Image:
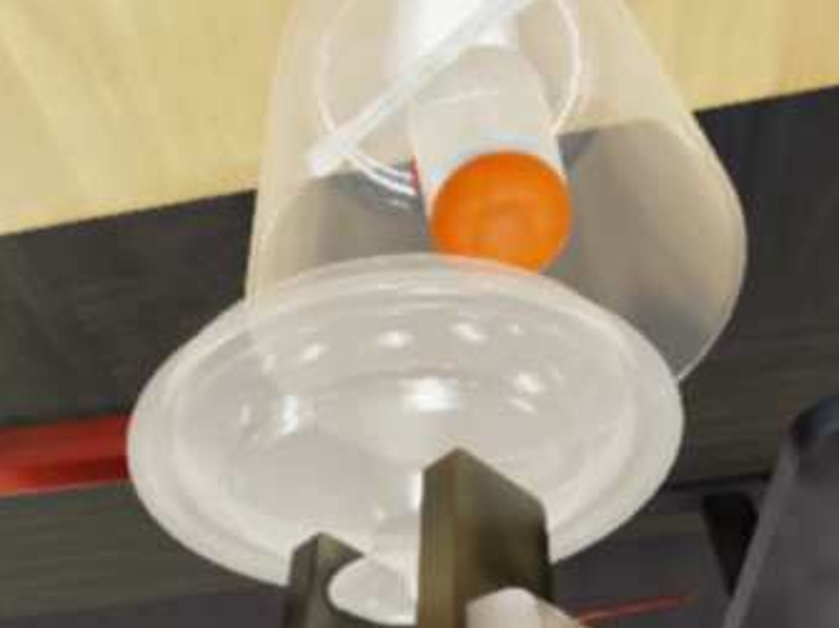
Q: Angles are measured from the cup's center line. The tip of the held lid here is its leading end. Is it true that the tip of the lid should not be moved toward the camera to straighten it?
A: Yes

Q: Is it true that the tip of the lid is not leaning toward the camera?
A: No

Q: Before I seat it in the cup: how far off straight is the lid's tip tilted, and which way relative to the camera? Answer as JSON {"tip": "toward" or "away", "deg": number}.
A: {"tip": "toward", "deg": 4}

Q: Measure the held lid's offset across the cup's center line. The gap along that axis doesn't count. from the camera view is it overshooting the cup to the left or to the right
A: to the left

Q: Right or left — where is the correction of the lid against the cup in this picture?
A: Right

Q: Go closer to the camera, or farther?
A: Closer.

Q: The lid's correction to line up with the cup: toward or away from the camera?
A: Toward
